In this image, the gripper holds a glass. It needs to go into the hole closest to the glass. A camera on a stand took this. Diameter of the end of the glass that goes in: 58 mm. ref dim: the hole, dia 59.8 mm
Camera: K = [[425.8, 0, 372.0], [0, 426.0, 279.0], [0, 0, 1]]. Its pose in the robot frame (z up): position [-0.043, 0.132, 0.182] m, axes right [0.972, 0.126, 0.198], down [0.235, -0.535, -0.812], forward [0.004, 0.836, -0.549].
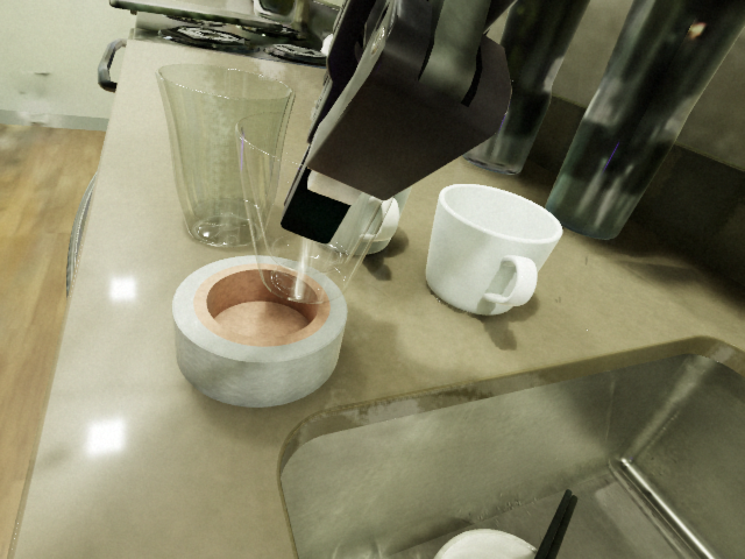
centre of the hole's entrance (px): (264, 300)
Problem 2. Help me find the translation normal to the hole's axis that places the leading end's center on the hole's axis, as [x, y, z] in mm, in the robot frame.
[-19.6, -5.3, 0.0]
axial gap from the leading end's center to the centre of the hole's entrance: 16.6 mm
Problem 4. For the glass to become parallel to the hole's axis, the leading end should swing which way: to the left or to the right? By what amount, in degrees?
0 degrees
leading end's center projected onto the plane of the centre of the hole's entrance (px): (301, 302)
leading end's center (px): (305, 278)
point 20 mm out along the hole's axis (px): (266, 270)
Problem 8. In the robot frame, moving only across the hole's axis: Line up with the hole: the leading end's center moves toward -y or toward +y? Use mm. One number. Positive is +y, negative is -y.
-5.3
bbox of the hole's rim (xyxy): [206, 269, 318, 337]
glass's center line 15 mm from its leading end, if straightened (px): (308, 255)
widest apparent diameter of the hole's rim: 113 px
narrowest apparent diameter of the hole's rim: 68 px
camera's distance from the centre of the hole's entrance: 24.1 cm
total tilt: 0 degrees
